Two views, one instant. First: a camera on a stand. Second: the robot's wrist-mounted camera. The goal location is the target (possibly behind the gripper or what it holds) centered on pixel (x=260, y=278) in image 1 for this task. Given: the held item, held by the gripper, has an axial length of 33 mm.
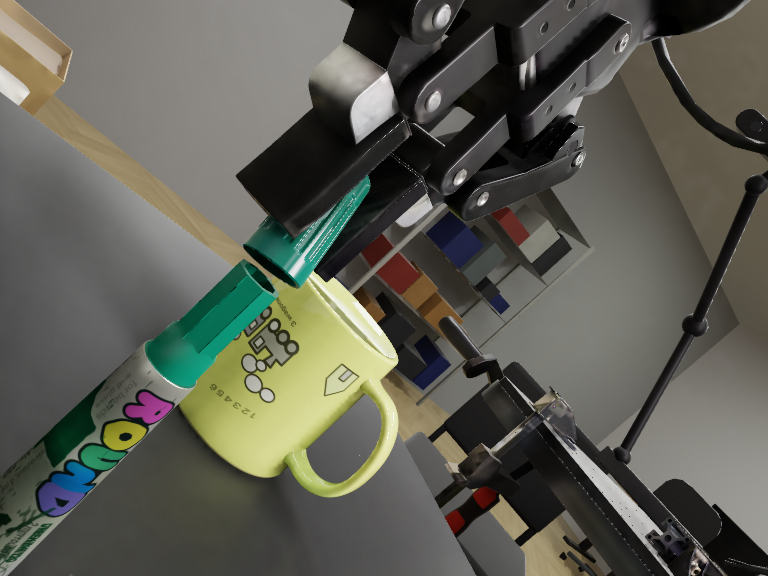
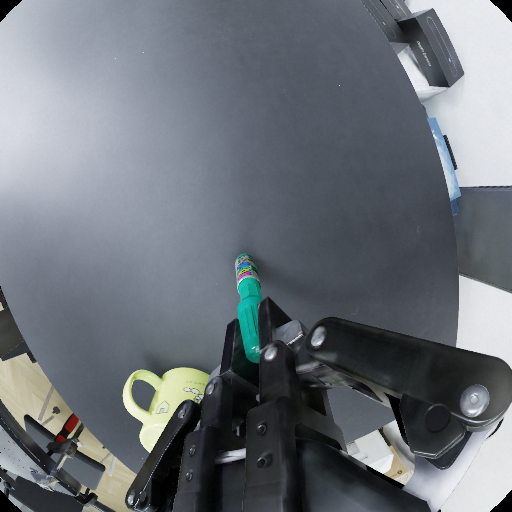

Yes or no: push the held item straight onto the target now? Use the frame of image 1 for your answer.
No. Swing the held item's tail end 8° toward the bottom of the picture and 21° nearer to the camera, pivoting on its leading end. Then guide it straight on.

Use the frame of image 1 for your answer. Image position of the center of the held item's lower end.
(271,267)

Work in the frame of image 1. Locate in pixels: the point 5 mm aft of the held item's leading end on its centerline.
(283,251)

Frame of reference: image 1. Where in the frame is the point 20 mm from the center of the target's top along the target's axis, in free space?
(319,221)

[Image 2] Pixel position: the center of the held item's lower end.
(252,308)

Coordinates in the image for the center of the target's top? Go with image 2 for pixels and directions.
(252,304)

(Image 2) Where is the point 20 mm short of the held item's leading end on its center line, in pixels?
(258,335)

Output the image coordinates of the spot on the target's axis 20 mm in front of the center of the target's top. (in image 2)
(254,320)

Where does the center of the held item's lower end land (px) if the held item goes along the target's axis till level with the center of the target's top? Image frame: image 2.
(252,305)

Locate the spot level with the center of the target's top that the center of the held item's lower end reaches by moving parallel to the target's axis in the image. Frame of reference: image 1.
(260,278)

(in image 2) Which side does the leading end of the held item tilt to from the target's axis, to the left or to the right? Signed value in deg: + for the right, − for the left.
-1

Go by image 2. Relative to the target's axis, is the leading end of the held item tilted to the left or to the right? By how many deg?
left, 1°
